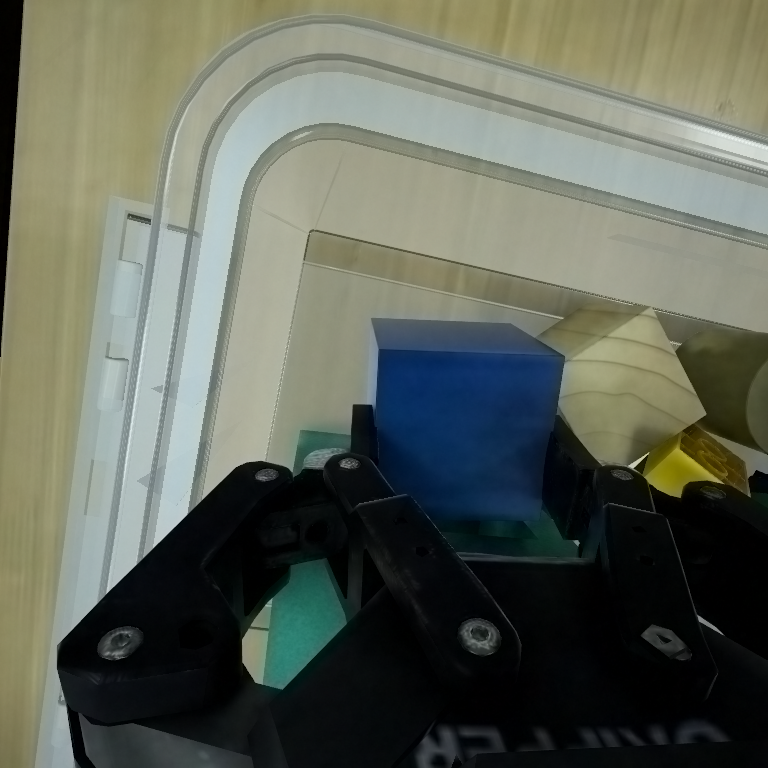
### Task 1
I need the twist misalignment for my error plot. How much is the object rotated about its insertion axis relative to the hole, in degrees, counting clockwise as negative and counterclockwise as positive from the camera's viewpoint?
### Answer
-2°
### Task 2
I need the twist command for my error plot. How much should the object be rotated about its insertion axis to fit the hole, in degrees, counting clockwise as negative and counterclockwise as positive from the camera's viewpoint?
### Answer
2°
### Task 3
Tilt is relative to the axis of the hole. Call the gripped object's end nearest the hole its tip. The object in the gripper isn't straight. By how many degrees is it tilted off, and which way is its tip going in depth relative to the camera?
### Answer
8°, tip away from the camera
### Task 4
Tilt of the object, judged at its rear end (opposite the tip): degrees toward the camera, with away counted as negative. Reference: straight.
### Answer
8°
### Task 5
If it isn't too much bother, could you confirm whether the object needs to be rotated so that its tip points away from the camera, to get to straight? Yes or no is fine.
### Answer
No
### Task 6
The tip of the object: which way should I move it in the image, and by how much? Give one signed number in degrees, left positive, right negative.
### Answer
4°
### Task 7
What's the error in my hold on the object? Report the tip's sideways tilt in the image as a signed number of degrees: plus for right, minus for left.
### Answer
4°
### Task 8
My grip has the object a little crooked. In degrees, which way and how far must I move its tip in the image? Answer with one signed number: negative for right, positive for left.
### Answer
4°
